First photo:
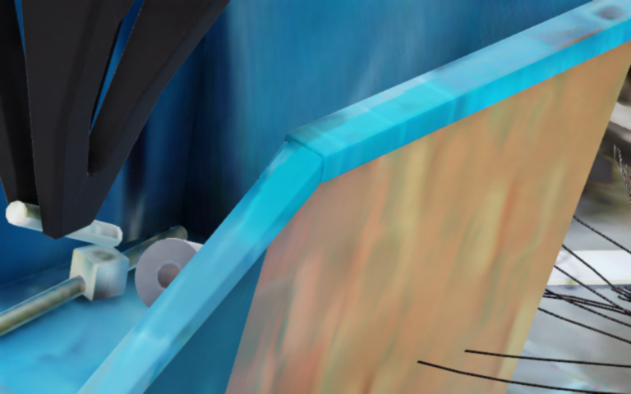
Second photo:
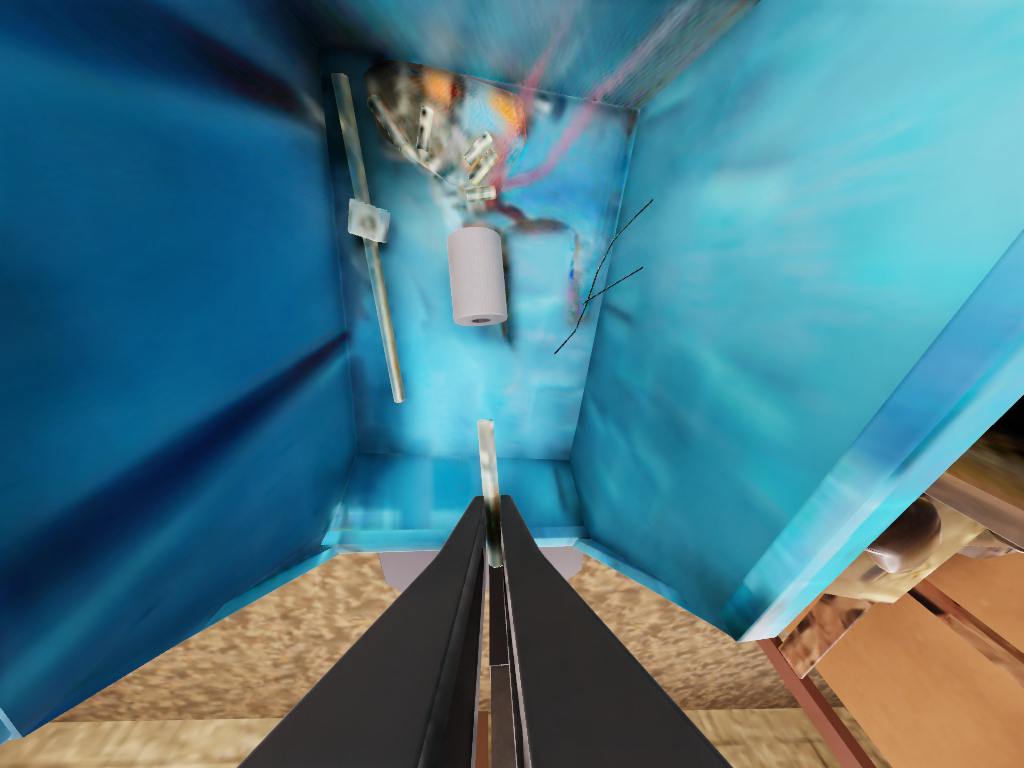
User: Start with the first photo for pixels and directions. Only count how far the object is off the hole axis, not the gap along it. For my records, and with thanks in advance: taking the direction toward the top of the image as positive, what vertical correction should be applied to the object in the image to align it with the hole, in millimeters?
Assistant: -6.4 mm
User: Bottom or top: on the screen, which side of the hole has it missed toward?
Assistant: top
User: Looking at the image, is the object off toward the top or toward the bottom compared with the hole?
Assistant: It's off toward the top of the image.
